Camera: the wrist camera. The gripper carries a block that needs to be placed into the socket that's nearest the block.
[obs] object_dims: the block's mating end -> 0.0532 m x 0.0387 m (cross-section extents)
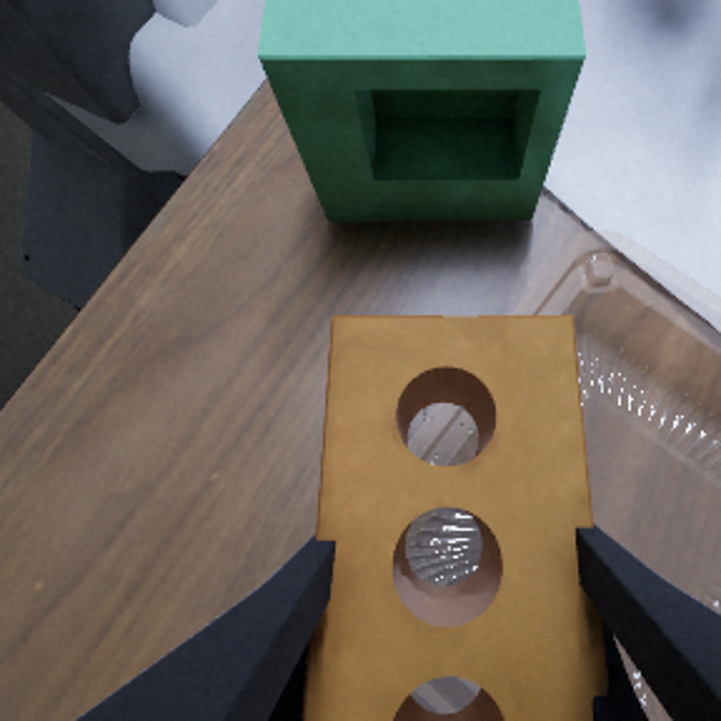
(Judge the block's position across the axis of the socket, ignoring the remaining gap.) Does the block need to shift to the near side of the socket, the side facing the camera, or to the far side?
far

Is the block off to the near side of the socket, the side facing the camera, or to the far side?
near
